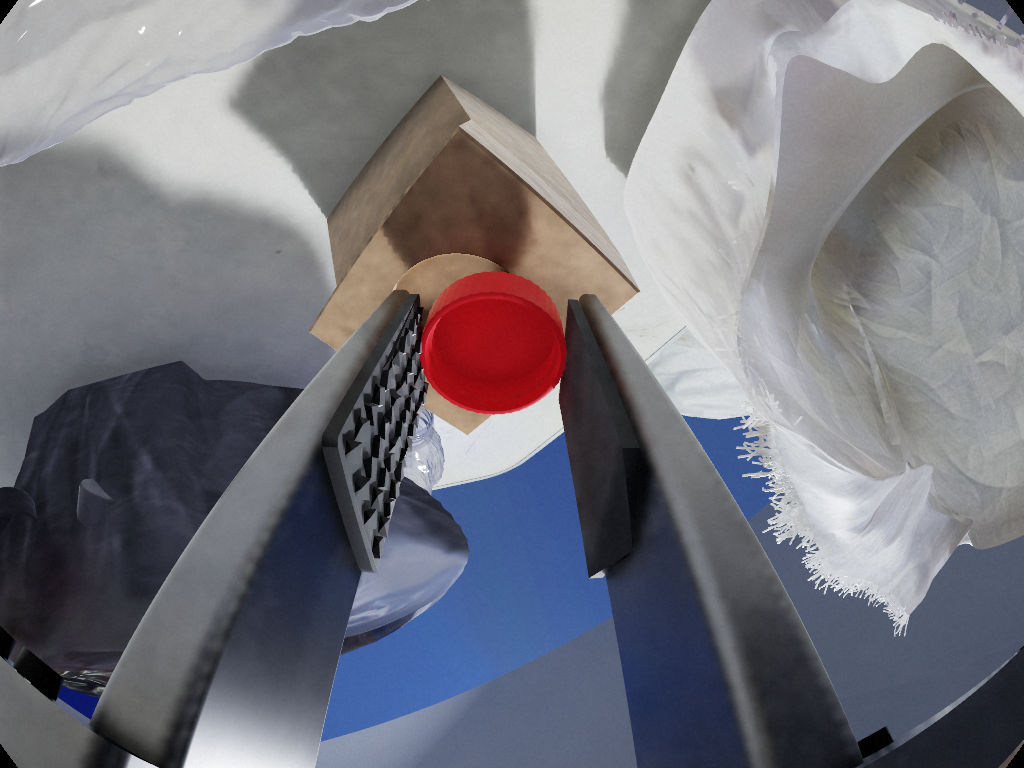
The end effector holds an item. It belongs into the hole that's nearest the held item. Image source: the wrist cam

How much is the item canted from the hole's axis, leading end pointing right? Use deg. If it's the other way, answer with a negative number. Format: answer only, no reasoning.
-0.7
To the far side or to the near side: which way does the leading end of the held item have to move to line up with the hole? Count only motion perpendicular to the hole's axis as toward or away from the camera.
far side
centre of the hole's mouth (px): [459, 322]
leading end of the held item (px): [494, 331]
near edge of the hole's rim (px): [469, 254]
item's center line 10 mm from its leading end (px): [492, 355]
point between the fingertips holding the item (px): [493, 348]
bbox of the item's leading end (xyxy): [428, 268, 561, 384]
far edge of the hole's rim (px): [451, 379]
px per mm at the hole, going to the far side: 3.5
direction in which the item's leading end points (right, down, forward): [0.00, -0.61, 0.79]
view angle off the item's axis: 30.6°
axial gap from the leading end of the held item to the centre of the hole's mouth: 6.9 mm
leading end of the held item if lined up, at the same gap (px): [455, 337]
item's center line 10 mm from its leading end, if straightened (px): [492, 356]
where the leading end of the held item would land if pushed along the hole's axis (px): [496, 316]
